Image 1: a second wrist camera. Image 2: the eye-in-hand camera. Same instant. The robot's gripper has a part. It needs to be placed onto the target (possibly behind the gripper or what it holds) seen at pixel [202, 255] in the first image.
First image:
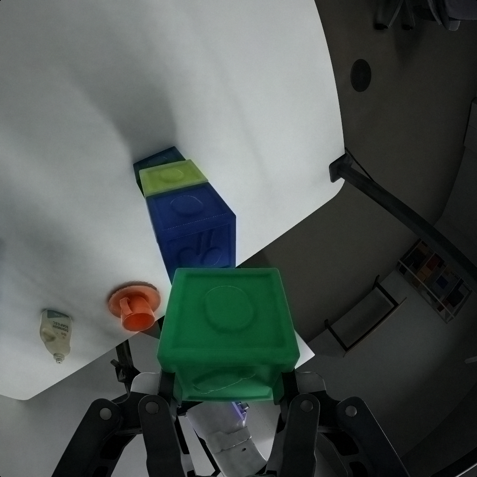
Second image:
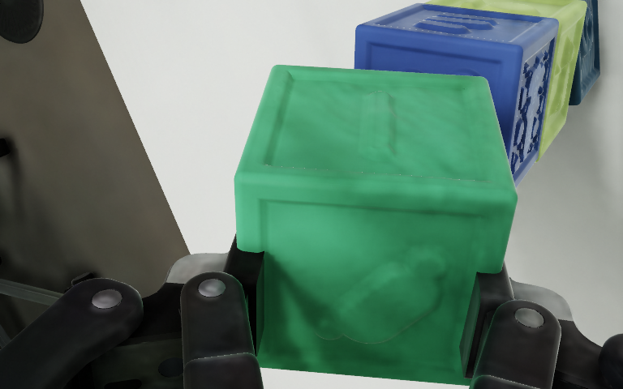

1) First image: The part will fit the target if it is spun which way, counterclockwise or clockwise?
counterclockwise

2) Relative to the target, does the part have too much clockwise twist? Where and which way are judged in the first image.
Yes.

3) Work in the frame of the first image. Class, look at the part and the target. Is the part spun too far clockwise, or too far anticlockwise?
clockwise

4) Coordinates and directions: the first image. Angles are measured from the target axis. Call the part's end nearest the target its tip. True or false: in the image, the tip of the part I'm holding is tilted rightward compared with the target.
True

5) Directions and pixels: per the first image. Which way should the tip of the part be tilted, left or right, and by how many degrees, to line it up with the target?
Left, 21 degrees

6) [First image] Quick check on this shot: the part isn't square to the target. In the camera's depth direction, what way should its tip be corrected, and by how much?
Toward the camera, 16°

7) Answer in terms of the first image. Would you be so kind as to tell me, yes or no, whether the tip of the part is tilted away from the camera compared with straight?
Yes

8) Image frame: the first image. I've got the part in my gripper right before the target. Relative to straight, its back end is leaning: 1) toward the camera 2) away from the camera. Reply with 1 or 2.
1
